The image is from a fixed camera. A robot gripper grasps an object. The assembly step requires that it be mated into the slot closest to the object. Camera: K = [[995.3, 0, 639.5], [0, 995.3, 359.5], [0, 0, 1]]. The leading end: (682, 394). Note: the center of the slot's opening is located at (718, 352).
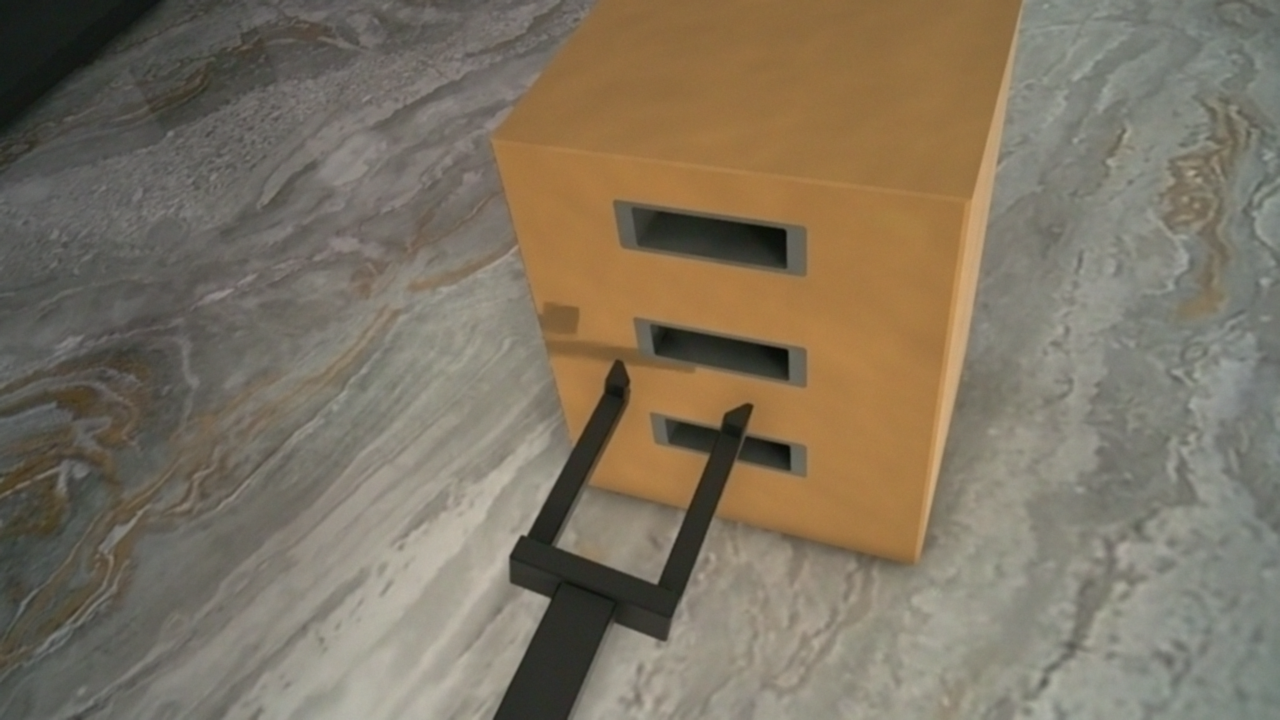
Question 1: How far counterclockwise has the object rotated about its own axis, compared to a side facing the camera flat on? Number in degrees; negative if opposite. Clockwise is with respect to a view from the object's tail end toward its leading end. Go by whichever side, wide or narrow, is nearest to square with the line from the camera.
9

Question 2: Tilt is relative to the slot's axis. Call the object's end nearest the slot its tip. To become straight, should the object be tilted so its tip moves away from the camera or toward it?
It should be tilted so its tip moves toward the camera.

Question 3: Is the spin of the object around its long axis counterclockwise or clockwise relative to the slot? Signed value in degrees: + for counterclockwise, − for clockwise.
-12

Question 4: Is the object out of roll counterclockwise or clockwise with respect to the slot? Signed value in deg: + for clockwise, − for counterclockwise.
12

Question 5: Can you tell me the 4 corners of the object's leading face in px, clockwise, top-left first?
(616, 357), (754, 403), (747, 431), (613, 385)

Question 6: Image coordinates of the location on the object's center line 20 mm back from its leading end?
(630, 506)

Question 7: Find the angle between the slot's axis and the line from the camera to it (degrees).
50

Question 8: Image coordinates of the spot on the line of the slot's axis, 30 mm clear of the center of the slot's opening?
(643, 522)

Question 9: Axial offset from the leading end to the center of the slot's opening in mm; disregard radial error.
9.5 mm

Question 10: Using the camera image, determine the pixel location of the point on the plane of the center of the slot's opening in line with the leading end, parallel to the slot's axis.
(704, 345)

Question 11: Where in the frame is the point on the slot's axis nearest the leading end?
(697, 401)

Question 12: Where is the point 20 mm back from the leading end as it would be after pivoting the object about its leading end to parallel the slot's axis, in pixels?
(628, 511)
